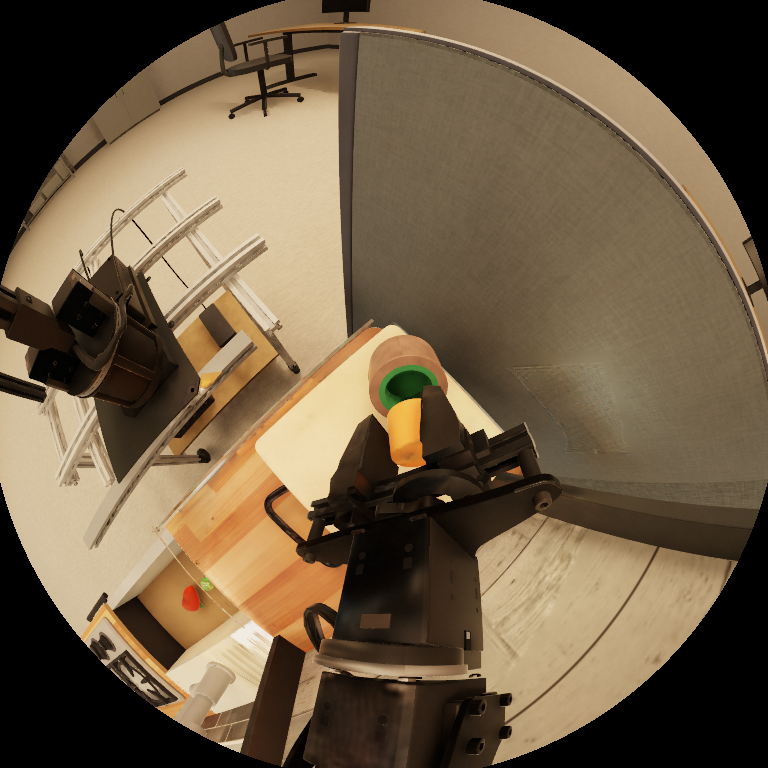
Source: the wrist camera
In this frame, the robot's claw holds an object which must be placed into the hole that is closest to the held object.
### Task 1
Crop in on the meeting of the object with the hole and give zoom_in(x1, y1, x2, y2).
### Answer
zoom_in(340, 340, 500, 500)
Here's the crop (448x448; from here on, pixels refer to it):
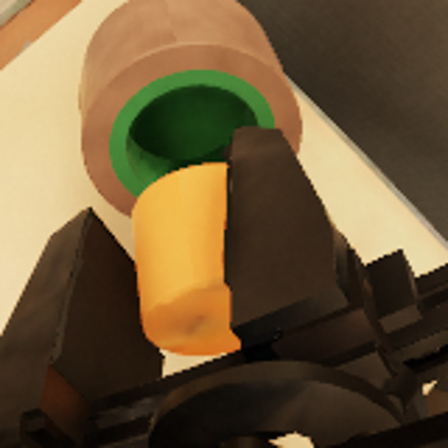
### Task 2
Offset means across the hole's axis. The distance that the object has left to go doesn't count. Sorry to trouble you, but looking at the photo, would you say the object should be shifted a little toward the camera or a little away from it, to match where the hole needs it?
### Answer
toward
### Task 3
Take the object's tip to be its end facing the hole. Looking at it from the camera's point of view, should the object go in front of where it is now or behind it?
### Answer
front
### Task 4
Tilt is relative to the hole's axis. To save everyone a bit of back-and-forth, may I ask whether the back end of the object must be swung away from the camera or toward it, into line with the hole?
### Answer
Toward
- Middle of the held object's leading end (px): (202, 208)
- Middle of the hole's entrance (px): (193, 144)
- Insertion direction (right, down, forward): [-0.04, -0.51, 0.86]
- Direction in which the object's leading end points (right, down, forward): [-0.08, -0.70, 0.71]
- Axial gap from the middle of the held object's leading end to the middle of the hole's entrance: 18.2 mm
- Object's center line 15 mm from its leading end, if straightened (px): (213, 260)
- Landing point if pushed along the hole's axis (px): (191, 155)
